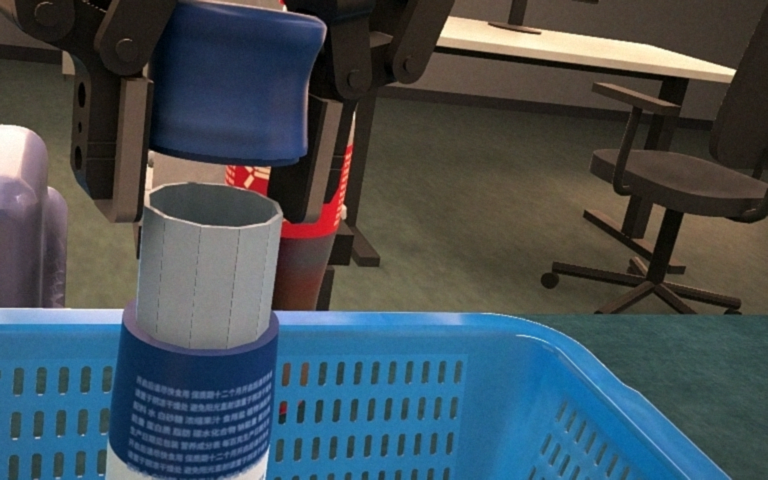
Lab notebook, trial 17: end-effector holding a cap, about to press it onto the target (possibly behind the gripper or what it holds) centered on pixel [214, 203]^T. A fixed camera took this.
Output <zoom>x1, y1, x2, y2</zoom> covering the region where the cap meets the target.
<zoom>40, 0, 390, 350</zoom>
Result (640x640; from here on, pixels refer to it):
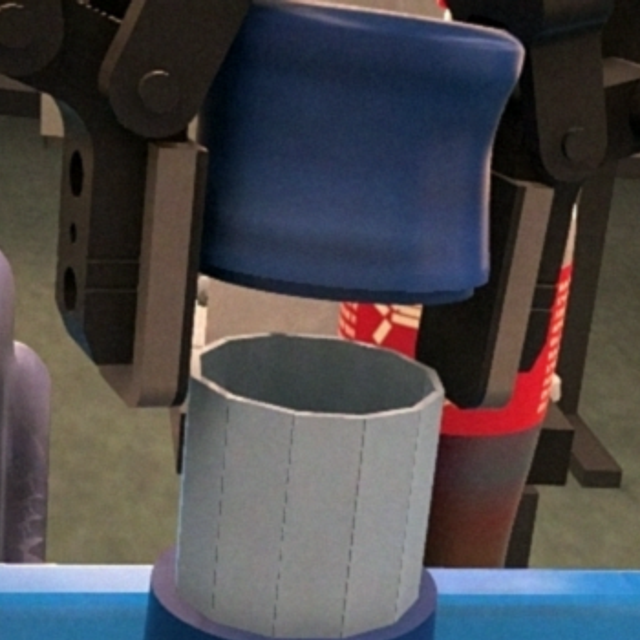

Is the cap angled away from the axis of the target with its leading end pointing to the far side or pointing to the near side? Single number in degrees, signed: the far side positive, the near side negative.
-6

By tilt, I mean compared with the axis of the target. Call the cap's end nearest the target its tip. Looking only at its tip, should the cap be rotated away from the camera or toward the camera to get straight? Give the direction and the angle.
Away from the camera, 6°

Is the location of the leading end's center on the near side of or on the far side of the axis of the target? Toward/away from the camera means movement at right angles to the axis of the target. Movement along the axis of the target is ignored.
near side

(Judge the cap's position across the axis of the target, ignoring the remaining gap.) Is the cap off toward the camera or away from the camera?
toward the camera

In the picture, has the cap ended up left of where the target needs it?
No

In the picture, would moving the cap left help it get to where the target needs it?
Yes
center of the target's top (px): (318, 372)
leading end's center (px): (334, 276)
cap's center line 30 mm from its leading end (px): (352, 71)
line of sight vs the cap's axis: 81°
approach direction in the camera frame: [-0.16, 0.93, 0.34]
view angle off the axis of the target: 71°
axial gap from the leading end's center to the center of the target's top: 16.0 mm
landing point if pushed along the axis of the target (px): (324, 378)
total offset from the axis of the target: 2.7 mm
